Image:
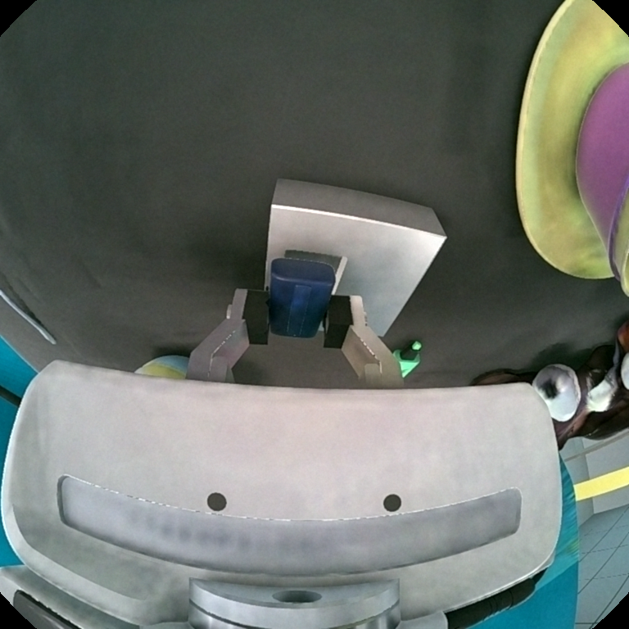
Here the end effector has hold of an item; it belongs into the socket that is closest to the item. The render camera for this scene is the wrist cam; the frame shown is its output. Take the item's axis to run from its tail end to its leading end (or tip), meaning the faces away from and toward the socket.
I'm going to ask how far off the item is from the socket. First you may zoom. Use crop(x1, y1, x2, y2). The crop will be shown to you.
crop(230, 200, 380, 350)
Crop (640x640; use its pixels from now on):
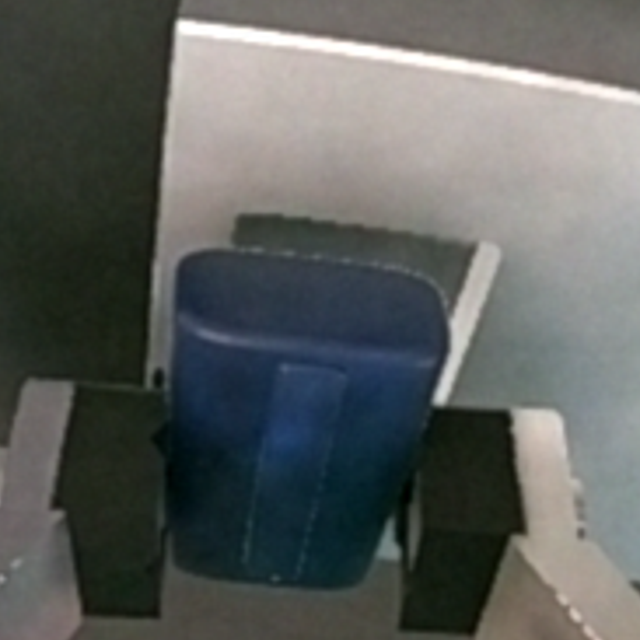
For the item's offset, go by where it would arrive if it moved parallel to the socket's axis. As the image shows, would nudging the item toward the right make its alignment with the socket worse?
No
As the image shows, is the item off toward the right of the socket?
No
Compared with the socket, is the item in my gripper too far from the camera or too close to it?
It's too close to the camera.
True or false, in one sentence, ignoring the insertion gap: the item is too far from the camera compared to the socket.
False, it is not too far from the camera.
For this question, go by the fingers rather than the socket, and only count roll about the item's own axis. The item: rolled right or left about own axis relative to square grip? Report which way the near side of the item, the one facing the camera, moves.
right
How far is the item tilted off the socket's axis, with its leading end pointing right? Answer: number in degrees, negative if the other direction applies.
0
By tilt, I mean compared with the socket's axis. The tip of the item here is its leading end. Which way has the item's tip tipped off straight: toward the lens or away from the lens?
Away from the lens, by 2°.
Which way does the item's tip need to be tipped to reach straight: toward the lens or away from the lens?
Toward the lens, by 2°.
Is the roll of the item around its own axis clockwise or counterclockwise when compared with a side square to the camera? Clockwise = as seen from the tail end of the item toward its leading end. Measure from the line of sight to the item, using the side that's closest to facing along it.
clockwise
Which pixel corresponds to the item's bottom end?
[287, 387]
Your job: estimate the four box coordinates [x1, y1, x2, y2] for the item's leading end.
[180, 237, 424, 509]
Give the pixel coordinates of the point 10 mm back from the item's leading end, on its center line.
[283, 462]
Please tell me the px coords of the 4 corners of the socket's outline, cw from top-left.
[235, 209], [504, 245], [418, 482], [202, 459]
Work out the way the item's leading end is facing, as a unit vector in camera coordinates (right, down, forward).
[0.00, -0.78, 0.63]
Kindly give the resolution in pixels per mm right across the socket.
9.3
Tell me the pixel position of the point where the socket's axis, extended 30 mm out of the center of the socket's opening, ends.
[334, 600]
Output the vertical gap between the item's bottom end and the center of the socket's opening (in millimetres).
6.9 mm
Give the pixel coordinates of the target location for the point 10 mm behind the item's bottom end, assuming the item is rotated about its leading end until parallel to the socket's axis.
[283, 465]
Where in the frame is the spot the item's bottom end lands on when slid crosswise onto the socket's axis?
[337, 410]
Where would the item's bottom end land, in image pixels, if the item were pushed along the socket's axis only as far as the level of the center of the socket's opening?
[290, 338]
